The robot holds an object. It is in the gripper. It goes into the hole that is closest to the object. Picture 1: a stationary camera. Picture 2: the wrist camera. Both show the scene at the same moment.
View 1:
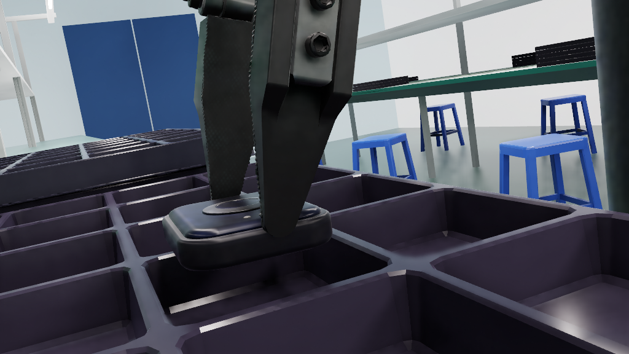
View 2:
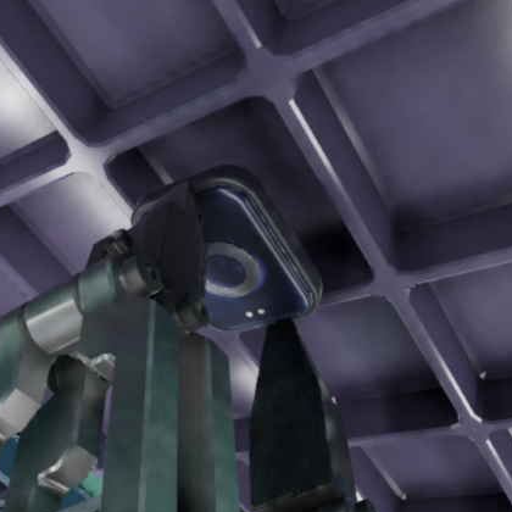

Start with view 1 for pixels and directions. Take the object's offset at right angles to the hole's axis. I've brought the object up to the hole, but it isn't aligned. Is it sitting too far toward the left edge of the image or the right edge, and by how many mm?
The left edge, 1.5 mm
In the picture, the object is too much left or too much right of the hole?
Too much left
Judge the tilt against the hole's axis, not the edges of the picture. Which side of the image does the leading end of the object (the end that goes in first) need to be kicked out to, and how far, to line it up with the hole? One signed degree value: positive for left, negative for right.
-2°
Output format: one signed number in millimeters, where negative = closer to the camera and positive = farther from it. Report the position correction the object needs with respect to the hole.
2.2
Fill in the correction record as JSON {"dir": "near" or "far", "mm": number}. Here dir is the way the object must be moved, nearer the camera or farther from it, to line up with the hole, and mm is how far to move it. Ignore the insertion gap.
{"dir": "far", "mm": 2.2}
